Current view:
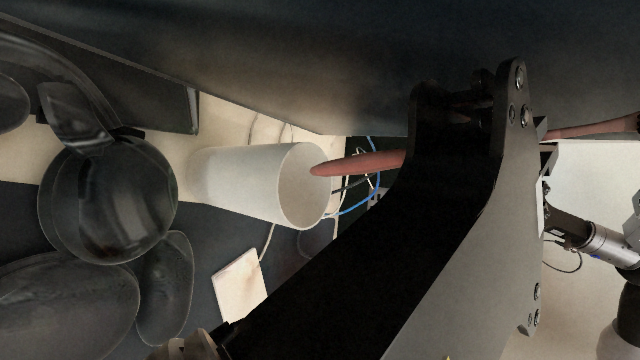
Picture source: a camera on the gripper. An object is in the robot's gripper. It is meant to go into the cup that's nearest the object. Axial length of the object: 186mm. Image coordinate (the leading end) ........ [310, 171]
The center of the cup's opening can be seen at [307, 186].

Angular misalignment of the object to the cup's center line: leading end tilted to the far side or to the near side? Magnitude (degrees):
0.0°
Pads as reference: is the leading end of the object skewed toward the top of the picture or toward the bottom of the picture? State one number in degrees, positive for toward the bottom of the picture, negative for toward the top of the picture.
0.1
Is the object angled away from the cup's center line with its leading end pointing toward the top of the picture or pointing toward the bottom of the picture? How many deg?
down, 9.4°
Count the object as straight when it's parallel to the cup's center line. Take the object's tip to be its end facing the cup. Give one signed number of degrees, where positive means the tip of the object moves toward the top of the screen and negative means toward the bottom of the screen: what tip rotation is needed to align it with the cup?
9.4
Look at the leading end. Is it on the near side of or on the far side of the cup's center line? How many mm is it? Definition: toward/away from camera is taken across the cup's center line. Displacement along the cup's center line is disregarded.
near side, 15.1 mm
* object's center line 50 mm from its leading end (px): [370, 162]
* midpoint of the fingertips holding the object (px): [534, 135]
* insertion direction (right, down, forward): [-0.81, -0.06, 0.59]
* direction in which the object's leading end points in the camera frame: [-0.81, 0.10, 0.58]
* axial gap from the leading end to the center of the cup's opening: 12.9 mm
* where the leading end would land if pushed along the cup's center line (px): [297, 170]
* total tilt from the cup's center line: 9.4°
